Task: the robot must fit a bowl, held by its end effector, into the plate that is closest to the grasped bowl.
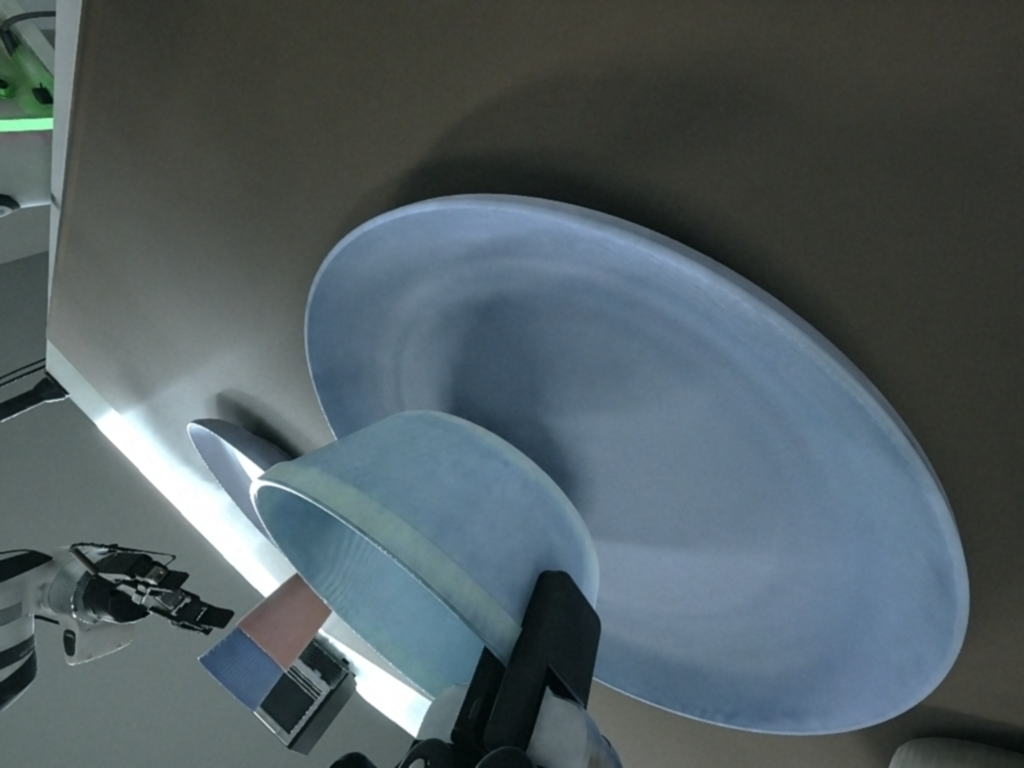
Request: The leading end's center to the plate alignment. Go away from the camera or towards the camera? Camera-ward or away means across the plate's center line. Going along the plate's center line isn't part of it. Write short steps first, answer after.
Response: Leading end at [484, 506], plate at [530, 519]
Gap along the axis ≈ 2.7 mm
Pushed straight in, it lands at [488, 501]
Its miss has a component of 11.3 px away from the camera
Scale that way ≈ 1.28 px/mm
Offset = 11.3 / 1.28 = 8.8 mm
Answer: towards
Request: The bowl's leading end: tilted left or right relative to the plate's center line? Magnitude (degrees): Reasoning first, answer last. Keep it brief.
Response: Leading end at [484, 506]
50 mm back along its center line: [392, 625]
If it were straight, that would be at [393, 626]
The difference has a component of 0.7 px left
At about 3.29 px/mm, that's 0.7 / 3.29 = 0.2 mm
Its back end leans asin(0.2 / 50) = 0° that way
Answer: 0 deg
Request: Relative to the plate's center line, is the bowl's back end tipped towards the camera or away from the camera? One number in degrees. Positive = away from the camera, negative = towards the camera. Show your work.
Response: If it were straight, the bowl would be seen about 64° from end-on
It's seen about 64° from end-on
Its back end leans 64 - 64 = 0°
Answer: 0
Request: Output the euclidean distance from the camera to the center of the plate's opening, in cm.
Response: 16.5 cm
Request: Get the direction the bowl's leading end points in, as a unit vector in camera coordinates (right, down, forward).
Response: [0.52, -0.55, 0.65]
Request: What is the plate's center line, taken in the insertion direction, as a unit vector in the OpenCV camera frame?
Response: [0.52, -0.55, 0.65]
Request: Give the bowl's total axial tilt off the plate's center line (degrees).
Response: 0 deg
